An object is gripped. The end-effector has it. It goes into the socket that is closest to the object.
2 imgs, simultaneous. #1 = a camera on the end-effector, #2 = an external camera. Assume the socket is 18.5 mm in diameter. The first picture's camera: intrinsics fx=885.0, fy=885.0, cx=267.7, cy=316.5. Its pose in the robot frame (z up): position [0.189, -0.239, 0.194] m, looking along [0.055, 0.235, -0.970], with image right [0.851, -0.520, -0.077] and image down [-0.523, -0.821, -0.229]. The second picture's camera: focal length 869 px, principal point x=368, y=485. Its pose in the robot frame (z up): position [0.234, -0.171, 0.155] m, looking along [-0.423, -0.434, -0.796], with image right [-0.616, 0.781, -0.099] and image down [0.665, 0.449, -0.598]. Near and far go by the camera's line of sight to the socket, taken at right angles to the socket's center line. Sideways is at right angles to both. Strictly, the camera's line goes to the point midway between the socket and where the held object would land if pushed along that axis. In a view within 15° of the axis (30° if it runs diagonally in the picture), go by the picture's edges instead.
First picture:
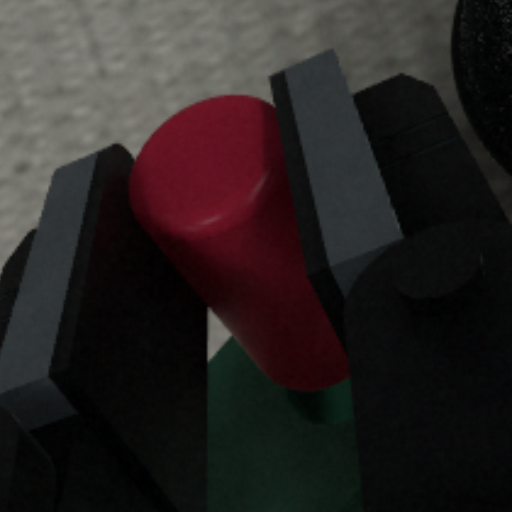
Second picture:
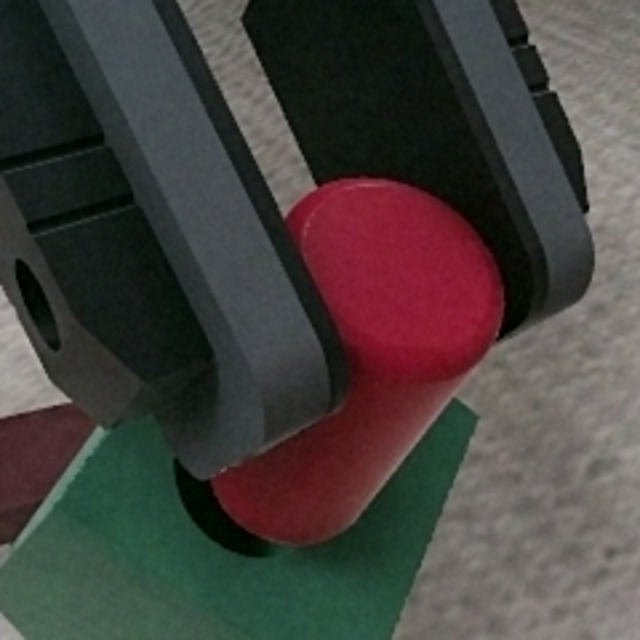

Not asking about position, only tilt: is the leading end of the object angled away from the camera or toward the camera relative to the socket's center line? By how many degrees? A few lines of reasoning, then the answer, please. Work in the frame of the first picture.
If it were straight, the object would be seen about 50° from end-on
It's seen about 36° from end-on
Its back end leans 50 - 36 = 14° toward the camera, so its leading end points away from the camera
Answer: away, 14°
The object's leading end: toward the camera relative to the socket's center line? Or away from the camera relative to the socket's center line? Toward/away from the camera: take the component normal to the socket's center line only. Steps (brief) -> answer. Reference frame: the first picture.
The first picture: leading end at x=320, y=333, socket at x=347, y=362
The second picture: leading end at x=288, y=471, socket at x=255, y=475
Let g be the gap along the axis, d the offset away from the first picture's camera, and s the offset to the right in the first picture
s ≈ -0.1 mm
In the first picture it looks 5.0 mm out along the axis: 0.74 g + 0.67 d = 5.0
In the second picture it looks 1.6 mm across the axis (down is positive): 0.98 d + 0.18 s = 1.6
Solving: g = 5.3 mm, d = 1.7 mm
Answer: away
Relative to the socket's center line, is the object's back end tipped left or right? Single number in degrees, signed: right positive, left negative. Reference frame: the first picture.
+5
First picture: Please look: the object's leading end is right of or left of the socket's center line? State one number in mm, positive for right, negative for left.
-0.1
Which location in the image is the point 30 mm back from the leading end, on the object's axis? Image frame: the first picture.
x=221, y=186
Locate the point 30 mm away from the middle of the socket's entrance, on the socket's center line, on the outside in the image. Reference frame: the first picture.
x=210, y=208
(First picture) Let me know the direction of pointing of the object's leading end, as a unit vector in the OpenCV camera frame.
[0.38, 0.51, 0.78]
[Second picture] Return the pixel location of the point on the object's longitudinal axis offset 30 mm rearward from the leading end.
x=378, y=303
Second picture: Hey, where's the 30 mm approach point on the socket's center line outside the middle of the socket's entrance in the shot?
x=412, y=363
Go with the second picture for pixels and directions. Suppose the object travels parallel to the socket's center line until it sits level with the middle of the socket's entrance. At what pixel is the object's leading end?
x=266, y=486
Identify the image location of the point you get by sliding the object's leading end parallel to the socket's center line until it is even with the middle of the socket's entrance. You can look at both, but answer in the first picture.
x=340, y=356
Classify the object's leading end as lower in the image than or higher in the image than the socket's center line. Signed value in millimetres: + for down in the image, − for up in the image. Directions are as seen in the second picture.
+1.6
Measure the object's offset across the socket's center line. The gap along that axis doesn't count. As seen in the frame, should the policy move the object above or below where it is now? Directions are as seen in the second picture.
Above
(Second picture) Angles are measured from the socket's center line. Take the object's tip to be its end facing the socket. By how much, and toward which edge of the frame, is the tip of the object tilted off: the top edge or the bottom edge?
13° toward the bottom edge
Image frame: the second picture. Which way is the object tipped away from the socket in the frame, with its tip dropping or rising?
dropping
